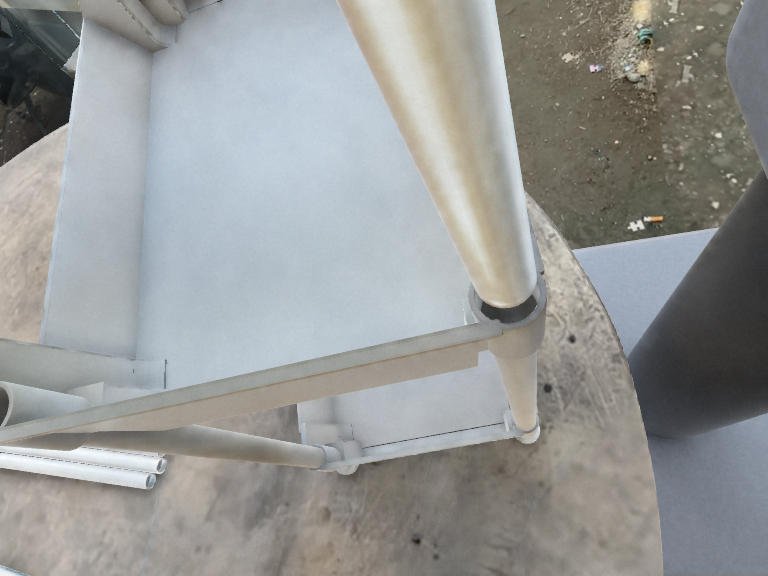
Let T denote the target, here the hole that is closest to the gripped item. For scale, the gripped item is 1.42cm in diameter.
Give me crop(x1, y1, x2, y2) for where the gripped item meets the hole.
crop(390, 190, 600, 400)
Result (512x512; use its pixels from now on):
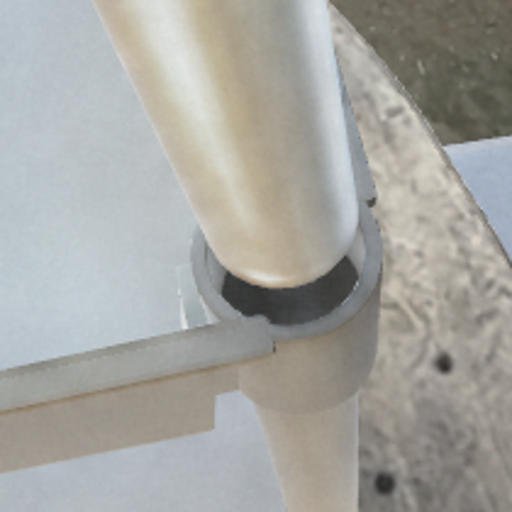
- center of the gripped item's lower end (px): (280, 218)
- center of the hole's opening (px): (284, 250)
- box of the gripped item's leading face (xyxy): [206, 149, 358, 289]
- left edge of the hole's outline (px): (206, 261)
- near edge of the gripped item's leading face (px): (290, 289)
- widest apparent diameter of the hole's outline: 159 px
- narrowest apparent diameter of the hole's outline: 143 px
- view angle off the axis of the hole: 20°
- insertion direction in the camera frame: [0.27, 0.35, 0.90]
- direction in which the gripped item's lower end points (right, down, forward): [0.32, 0.34, 0.88]
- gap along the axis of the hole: 3 mm
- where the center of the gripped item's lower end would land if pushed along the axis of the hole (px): (282, 230)
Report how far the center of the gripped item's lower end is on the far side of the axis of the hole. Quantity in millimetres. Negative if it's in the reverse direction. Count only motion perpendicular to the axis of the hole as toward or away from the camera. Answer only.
2
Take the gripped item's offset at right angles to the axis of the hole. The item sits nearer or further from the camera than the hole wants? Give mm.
Further, 2 mm.
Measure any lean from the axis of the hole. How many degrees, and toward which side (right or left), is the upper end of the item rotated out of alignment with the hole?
3° to the left
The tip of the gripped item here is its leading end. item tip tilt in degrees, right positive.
3
